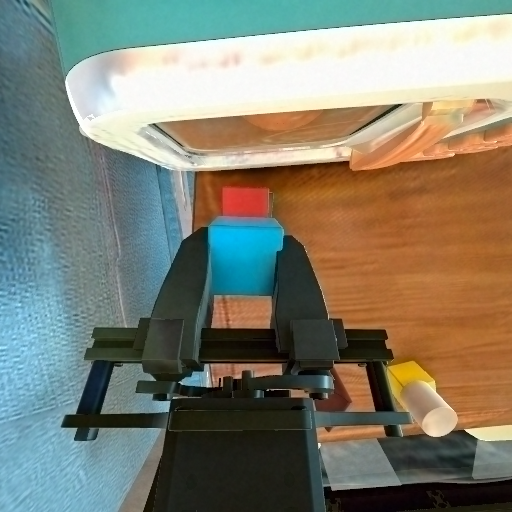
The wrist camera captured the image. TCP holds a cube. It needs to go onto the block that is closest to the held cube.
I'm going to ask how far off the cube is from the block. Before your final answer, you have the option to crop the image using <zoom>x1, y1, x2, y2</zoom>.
<zoom>140, 130, 320, 310</zoom>
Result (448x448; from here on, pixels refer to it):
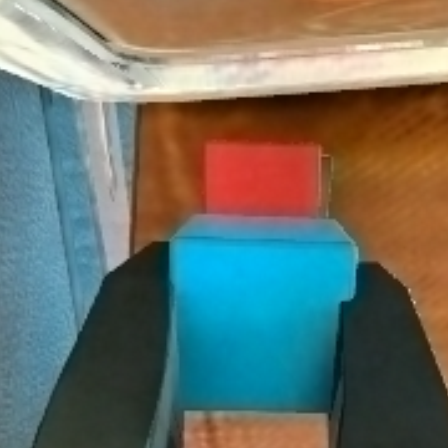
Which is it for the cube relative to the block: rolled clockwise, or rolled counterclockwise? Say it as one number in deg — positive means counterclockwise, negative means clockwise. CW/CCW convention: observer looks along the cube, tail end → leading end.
-1
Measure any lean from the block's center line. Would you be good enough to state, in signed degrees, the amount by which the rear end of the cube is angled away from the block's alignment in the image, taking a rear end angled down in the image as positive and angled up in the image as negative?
+3°
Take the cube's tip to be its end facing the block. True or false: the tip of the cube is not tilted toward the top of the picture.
False
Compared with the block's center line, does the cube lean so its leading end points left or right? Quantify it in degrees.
0 degrees
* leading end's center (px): (262, 287)
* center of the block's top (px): (260, 263)
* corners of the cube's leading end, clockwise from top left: (190, 213), (338, 219), (329, 356), (190, 353)
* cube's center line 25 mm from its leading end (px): (261, 324)
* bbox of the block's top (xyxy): [200, 140, 322, 374]
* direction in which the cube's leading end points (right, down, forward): [-0.04, -0.28, 0.96]
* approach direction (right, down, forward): [-0.04, -0.23, 0.97]
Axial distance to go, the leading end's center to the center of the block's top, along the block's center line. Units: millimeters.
Unclear from nearly end-on: roughly 22 to 39 mm. A look from the side would help.
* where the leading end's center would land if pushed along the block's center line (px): (262, 263)
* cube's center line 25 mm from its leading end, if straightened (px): (262, 316)
